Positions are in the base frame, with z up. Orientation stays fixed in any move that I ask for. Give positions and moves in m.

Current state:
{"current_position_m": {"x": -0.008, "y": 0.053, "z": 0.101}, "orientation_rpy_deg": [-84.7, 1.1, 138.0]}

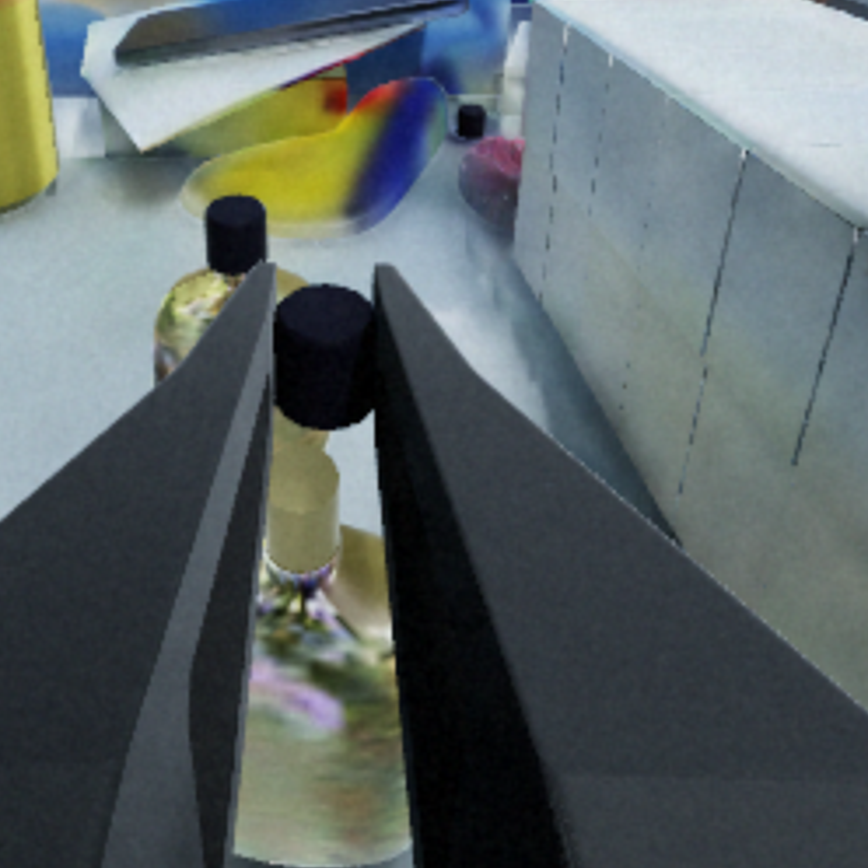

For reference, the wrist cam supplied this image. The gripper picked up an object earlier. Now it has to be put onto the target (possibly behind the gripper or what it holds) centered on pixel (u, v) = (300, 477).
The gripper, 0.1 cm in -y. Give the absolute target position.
{"x": -0.008, "y": 0.052, "z": 0.101}
